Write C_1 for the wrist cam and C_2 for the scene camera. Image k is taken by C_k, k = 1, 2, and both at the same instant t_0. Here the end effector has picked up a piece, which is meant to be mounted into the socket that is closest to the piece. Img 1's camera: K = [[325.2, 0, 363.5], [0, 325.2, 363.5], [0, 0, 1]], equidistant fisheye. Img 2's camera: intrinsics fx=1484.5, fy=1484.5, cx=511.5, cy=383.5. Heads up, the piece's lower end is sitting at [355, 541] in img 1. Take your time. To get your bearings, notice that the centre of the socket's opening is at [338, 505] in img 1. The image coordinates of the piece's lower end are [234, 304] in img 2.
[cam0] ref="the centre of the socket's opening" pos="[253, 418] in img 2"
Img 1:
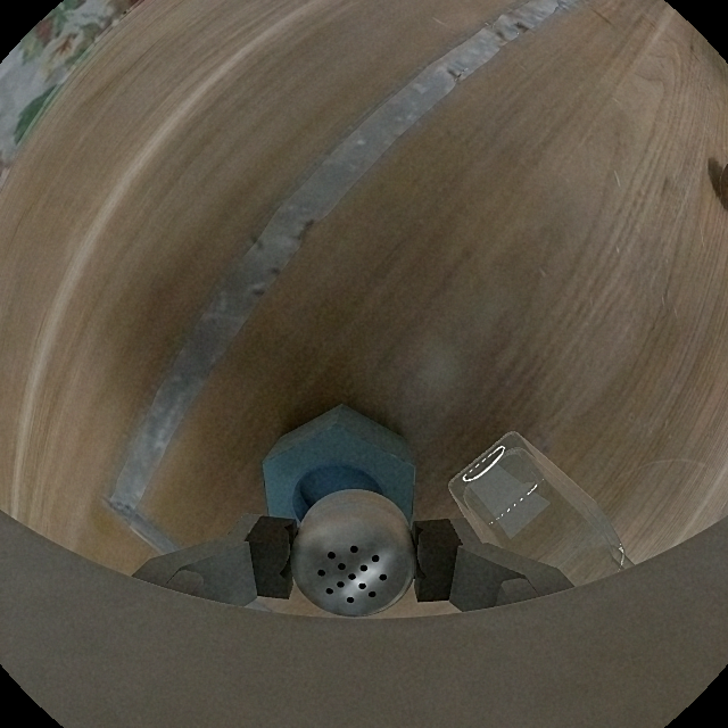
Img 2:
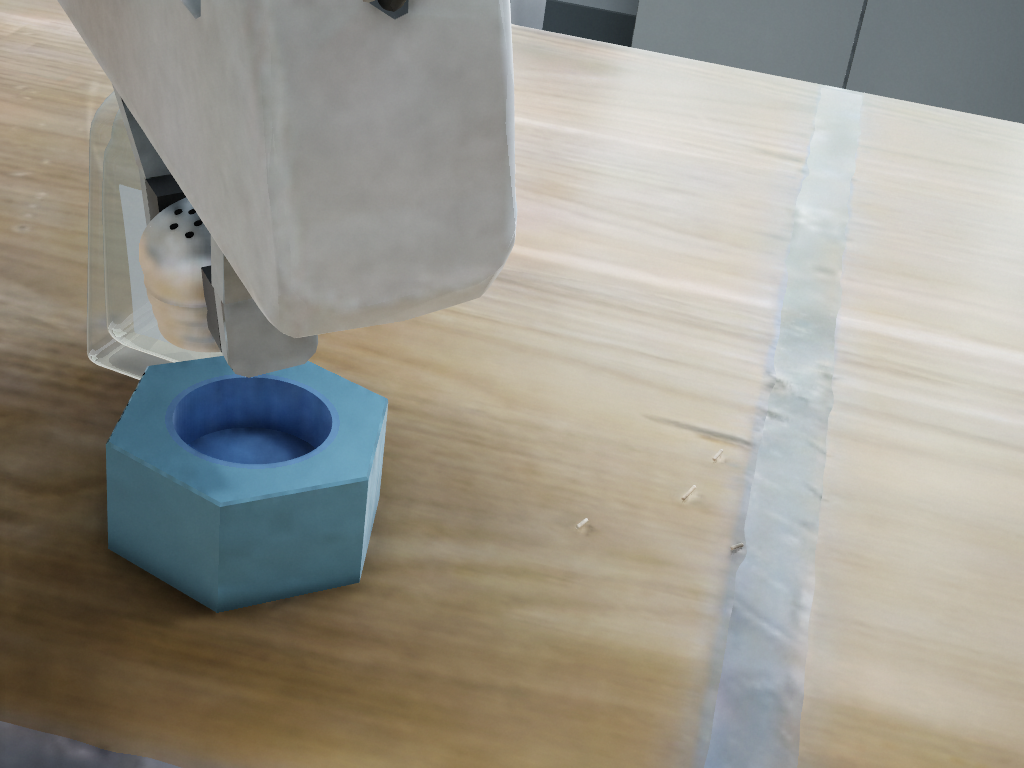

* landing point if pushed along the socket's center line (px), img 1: [357, 499]
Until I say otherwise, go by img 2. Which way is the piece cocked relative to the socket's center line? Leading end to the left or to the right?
right
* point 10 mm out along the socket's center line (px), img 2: [254, 379]
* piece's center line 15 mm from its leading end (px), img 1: [353, 563]
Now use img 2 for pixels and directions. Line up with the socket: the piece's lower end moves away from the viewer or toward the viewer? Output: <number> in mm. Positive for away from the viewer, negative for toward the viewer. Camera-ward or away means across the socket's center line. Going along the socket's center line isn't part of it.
-5.7
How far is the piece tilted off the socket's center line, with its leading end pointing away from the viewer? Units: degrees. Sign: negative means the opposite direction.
5
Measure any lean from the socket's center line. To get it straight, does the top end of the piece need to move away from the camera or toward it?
Away
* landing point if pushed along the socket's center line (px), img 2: [232, 403]
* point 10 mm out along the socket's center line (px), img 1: [335, 520]
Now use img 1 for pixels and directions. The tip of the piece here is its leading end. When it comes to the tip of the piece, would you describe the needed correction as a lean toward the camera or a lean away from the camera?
Toward
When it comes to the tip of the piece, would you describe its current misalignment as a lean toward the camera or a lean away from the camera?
Away
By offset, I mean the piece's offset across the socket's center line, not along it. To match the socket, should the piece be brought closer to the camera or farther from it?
Farther
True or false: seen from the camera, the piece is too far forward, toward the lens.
True
